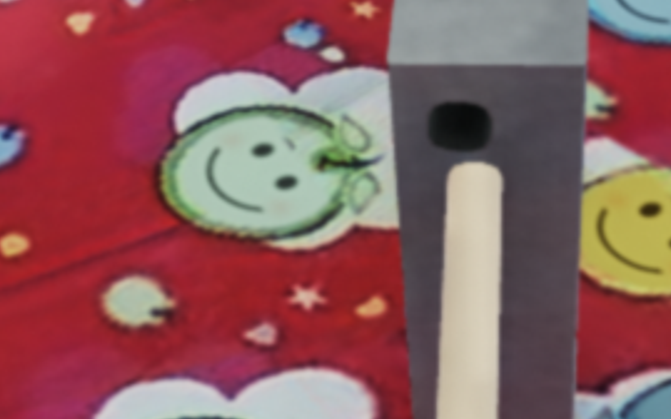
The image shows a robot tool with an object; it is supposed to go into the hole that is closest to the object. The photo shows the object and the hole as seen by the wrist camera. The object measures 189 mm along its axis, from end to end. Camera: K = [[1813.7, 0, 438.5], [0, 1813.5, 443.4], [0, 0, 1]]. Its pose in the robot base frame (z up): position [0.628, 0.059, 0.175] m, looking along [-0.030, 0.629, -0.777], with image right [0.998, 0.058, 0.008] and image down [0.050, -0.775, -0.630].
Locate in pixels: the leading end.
(474, 179)

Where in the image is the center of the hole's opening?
(459, 127)

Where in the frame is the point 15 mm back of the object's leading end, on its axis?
(470, 302)

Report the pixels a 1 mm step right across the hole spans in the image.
10.9

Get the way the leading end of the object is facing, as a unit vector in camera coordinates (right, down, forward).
[0.04, -0.77, 0.64]

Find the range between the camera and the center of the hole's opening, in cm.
16.9 cm

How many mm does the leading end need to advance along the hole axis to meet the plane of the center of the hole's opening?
10 mm

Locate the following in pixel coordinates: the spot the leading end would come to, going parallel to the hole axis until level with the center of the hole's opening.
(479, 102)

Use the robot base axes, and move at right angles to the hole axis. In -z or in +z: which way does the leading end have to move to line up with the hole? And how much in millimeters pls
3 mm -z

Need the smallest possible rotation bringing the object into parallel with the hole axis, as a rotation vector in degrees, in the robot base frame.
[1, 0, -1]

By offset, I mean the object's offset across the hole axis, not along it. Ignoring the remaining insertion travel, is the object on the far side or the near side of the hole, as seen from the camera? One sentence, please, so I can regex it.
It is on the near side.

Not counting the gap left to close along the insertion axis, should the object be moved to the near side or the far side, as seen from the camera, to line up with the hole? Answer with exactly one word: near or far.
far

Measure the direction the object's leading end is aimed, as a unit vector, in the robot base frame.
[-0.02, 1.00, -0.02]

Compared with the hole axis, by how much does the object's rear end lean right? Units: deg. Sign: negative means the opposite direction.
1

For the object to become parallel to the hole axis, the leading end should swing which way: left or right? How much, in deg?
1 degree right

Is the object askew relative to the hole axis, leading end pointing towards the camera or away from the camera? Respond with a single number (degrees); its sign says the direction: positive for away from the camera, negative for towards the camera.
1
